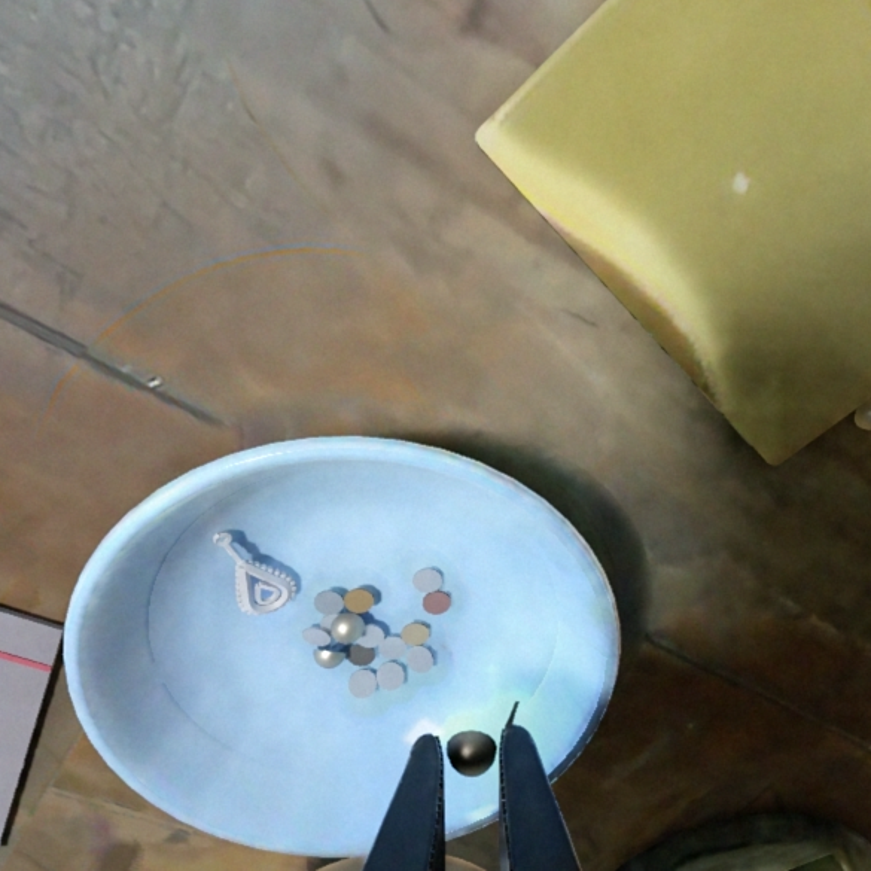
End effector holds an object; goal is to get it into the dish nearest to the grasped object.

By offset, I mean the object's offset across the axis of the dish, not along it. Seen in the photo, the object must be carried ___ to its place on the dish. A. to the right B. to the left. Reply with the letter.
B

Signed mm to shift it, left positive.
19.0 mm

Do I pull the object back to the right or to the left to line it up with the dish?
left

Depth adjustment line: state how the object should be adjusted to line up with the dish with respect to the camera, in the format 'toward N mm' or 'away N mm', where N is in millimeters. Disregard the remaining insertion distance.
toward 3.2 mm

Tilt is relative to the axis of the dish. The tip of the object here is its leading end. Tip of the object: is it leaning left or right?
Right.
